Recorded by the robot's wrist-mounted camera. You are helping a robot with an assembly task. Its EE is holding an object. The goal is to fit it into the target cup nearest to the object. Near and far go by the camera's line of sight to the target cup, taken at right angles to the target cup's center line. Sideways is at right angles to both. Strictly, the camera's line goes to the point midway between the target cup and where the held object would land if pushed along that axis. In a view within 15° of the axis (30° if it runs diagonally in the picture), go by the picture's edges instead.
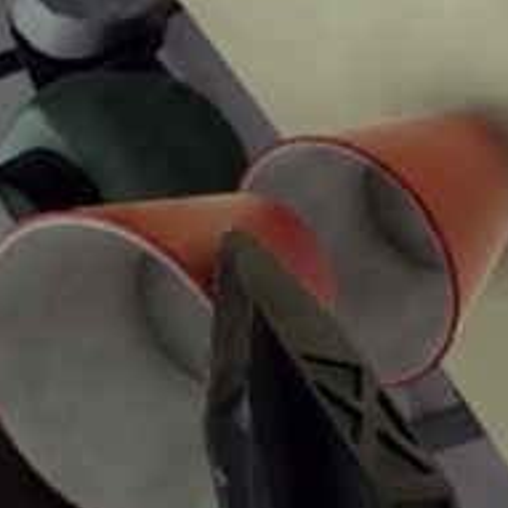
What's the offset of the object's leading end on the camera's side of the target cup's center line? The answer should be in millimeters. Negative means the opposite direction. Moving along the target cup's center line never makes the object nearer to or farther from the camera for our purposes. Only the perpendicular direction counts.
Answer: -11

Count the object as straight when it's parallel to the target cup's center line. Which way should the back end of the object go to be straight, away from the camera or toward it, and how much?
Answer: Away from the camera, 18 degrees.

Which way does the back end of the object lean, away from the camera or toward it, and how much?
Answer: Toward the camera, 18 degrees.
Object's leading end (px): (251, 280)
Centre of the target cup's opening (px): (336, 269)
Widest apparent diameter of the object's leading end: 179 px
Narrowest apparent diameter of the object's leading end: 149 px
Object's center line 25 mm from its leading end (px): (186, 327)
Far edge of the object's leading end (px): (194, 322)
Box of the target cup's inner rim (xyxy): [239, 146, 450, 380]
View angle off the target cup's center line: 46 degrees
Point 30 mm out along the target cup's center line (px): (232, 344)
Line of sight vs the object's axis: 33 degrees
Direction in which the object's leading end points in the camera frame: [0.47, -0.31, 0.83]
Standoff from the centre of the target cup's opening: 10 mm
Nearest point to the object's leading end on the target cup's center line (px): (305, 291)
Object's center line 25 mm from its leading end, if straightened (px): (160, 341)
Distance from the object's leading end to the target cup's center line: 14 mm
